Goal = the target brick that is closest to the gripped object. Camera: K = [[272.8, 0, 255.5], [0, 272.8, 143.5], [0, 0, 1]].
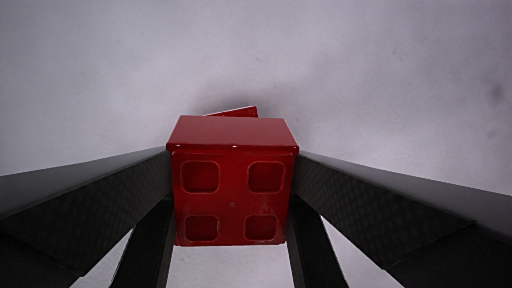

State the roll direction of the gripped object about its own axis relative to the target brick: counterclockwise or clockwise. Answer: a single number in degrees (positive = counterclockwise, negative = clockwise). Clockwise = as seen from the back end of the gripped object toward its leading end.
-12.8

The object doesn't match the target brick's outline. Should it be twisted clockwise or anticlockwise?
anticlockwise

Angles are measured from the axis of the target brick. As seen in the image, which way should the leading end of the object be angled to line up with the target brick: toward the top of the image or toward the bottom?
bottom

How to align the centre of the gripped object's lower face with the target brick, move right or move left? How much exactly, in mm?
Left, 1.9 mm

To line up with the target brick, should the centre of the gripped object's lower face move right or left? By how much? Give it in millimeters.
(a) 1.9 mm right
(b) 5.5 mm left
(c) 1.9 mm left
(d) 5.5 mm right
c

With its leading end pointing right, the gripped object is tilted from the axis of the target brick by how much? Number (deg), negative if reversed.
0.9

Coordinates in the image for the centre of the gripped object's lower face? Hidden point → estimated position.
[231, 162]

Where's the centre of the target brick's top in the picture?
[225, 152]

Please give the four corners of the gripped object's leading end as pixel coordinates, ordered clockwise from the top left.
[178, 114], [285, 118], [275, 202], [183, 202]

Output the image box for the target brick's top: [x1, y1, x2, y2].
[180, 109, 267, 194]

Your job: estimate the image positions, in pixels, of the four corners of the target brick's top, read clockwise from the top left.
[180, 123], [254, 109], [267, 179], [197, 194]

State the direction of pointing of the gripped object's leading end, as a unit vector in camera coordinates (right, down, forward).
[-0.09, -0.43, 0.90]

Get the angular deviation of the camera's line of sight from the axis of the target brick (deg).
9.5 deg

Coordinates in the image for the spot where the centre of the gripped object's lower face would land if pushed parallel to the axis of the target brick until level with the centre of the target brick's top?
[230, 152]
